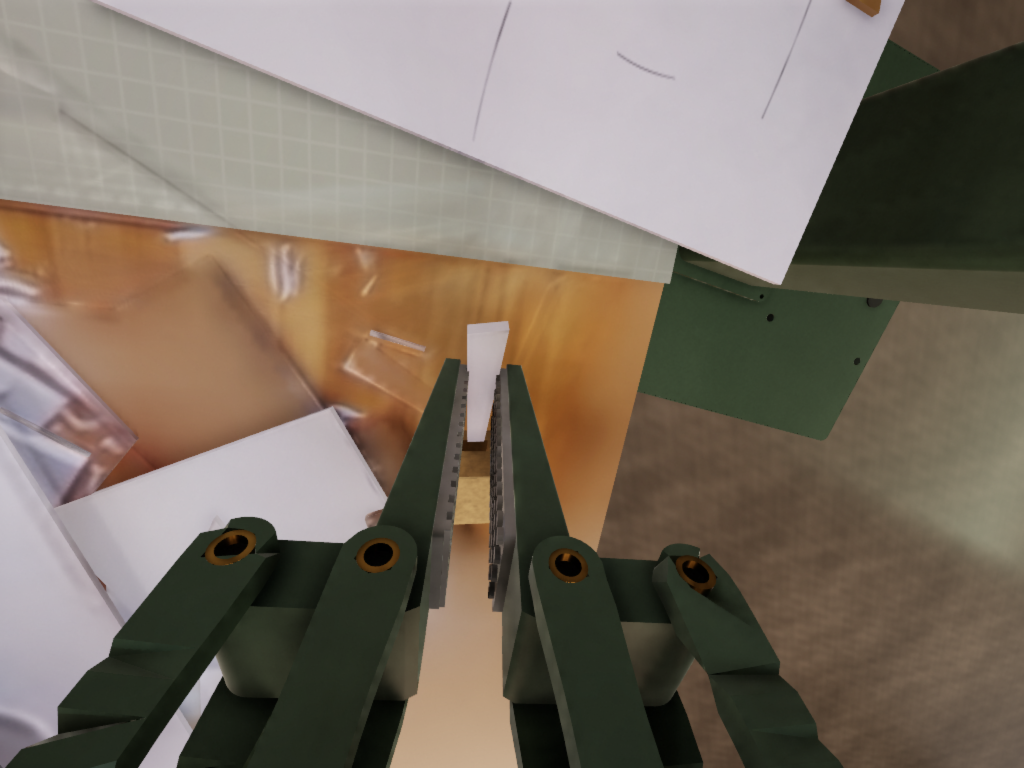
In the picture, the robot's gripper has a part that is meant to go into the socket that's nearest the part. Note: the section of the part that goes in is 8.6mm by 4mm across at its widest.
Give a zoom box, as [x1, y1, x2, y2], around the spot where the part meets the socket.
[440, 360, 550, 470]
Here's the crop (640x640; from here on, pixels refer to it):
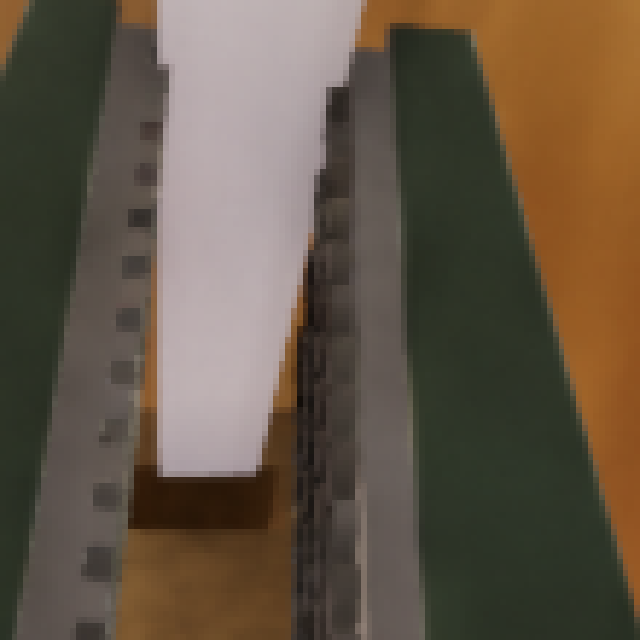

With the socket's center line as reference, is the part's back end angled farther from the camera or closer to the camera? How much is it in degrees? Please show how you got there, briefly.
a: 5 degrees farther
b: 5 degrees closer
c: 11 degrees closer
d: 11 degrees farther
If it were straight, the part would be seen about 45° from end-on
It's seen about 34° from end-on
Its back end leans 45 - 34 = 11° closer to the camera, so its leading end points farther from the camera
Answer: c

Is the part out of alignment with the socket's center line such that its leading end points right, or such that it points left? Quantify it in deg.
0 degrees

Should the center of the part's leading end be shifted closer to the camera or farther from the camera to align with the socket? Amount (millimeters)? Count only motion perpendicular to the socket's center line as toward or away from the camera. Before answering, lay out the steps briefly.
Leading end at (207, 452), socket at (203, 498)
Gap along the axis ≈ 4.7 mm
Pushed straight in, it lands at (202, 502)
Its miss has a component of 3.7 px closer to the camera
Scale that way ≈ 11.0 px/mm
Offset = 3.7 / 11.0 = 0.3 mm
Answer: Farther, 0.3 mm

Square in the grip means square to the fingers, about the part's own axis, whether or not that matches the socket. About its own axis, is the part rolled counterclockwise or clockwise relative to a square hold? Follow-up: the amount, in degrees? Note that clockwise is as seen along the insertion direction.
Counterclockwise, 5 degrees

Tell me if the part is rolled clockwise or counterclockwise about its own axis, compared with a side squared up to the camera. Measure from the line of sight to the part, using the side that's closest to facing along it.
Counterclockwise
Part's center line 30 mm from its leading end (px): (236, 152)
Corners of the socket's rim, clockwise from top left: (123, 466), (277, 466), (285, 531), (126, 532)
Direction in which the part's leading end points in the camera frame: [-0.12, 0.66, 0.74]
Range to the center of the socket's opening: 16.3 cm
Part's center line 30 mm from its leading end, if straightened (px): (248, 87)
